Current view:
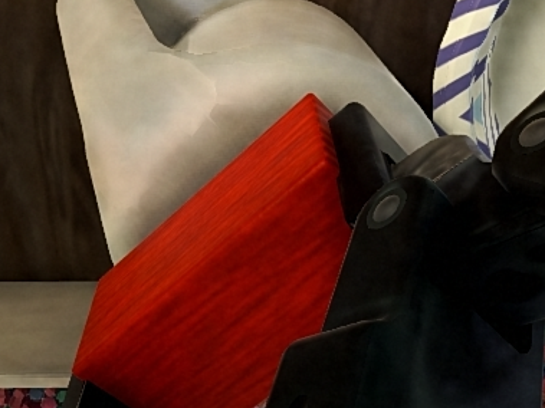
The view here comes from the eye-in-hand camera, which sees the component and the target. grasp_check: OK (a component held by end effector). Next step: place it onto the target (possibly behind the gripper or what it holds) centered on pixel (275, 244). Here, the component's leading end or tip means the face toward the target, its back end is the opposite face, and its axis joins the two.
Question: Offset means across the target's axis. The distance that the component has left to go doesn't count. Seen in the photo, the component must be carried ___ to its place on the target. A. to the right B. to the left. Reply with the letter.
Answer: A

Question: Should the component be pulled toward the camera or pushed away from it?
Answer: pushed

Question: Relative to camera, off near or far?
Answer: Near

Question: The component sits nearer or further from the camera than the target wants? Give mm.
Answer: Nearer, 4.1 mm.

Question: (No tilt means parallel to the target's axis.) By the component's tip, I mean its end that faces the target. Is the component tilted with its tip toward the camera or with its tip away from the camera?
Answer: It's tilted 7° with its tip toward the camera.

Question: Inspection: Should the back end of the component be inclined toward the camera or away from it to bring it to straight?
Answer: The back end should be inclined 7° toward the camera.

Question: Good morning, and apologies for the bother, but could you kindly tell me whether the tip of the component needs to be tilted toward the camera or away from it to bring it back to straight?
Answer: Away
